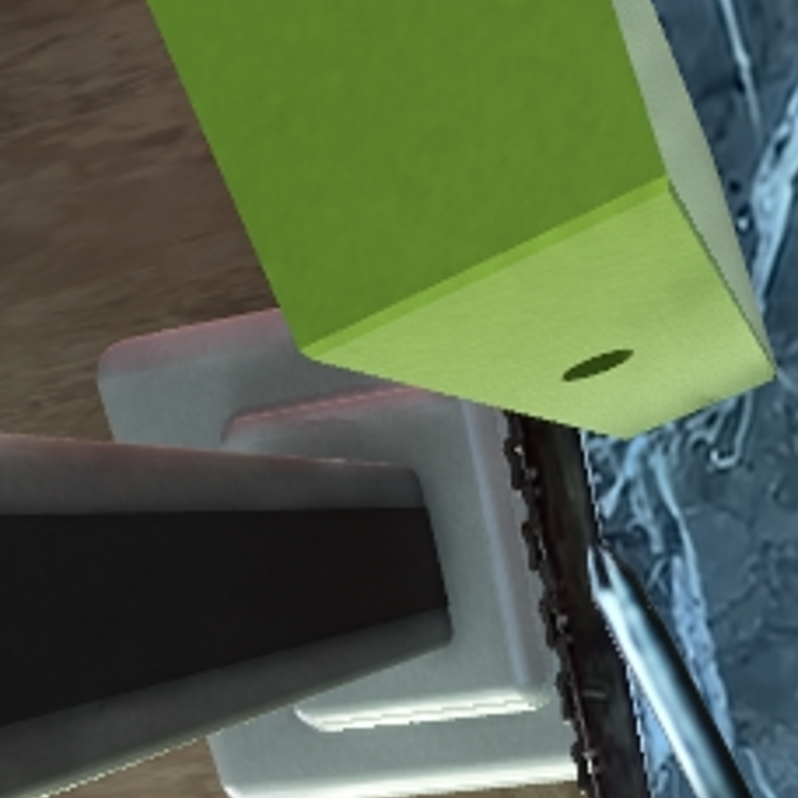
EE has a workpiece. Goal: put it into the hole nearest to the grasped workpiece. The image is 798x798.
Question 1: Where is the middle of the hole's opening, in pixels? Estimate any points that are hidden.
(597, 365)

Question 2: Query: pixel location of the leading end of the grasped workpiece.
(592, 542)

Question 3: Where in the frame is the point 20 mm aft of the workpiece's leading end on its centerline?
(678, 707)

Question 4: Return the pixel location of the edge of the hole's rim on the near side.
(595, 356)

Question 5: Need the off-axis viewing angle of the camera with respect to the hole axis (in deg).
78

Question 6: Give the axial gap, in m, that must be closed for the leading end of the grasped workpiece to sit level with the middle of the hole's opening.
0.017 m

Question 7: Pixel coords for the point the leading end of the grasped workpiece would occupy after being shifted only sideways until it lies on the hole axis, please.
(653, 520)

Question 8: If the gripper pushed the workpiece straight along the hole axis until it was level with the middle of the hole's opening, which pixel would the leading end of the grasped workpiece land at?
(532, 383)

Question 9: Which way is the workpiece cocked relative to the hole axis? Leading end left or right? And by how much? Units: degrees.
7° left

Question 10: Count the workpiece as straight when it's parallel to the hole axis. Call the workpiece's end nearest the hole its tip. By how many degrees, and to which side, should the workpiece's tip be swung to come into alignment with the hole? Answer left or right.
7 degrees, right

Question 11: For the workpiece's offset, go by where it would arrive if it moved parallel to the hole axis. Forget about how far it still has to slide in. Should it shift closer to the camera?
No

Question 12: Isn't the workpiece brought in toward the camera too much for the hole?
Yes
